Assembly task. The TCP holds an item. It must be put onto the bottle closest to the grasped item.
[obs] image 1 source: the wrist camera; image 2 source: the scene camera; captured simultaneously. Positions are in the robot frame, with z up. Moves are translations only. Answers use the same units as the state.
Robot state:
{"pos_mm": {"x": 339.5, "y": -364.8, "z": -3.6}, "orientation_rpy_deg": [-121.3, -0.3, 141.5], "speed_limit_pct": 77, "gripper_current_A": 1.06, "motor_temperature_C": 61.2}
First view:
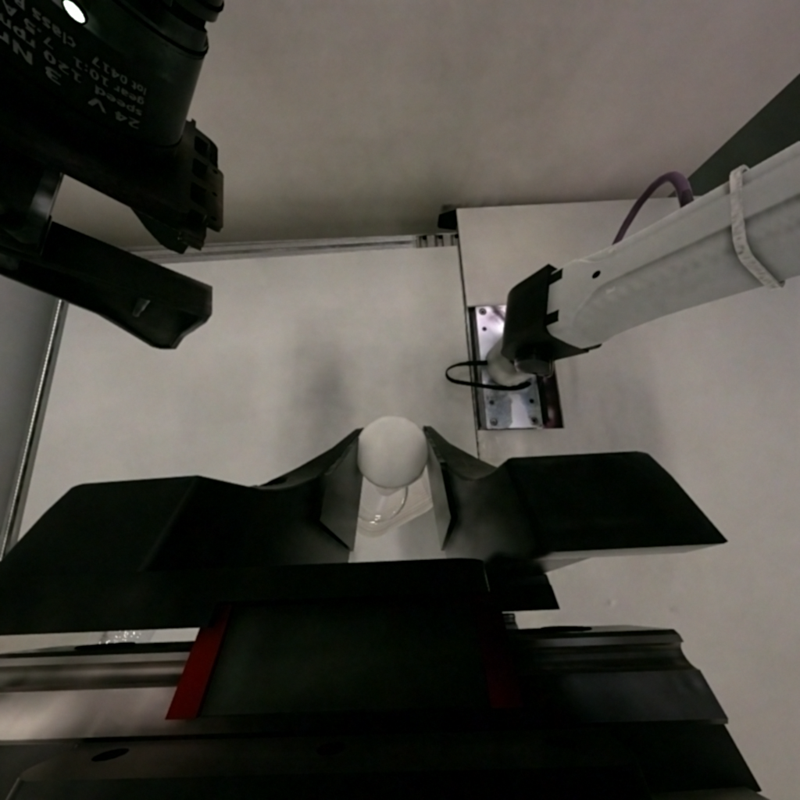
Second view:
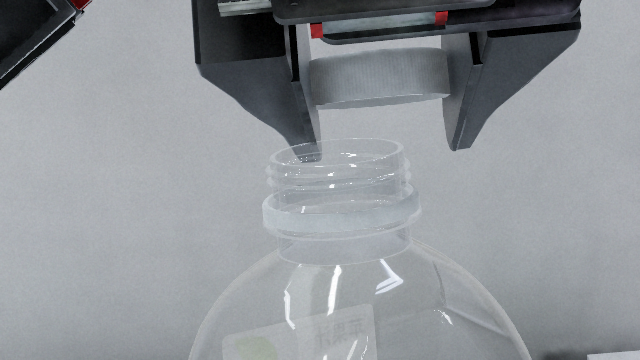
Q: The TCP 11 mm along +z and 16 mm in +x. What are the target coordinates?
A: {"x": 355.5, "y": -364.8, "z": 7.4}
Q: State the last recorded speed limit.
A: 77%
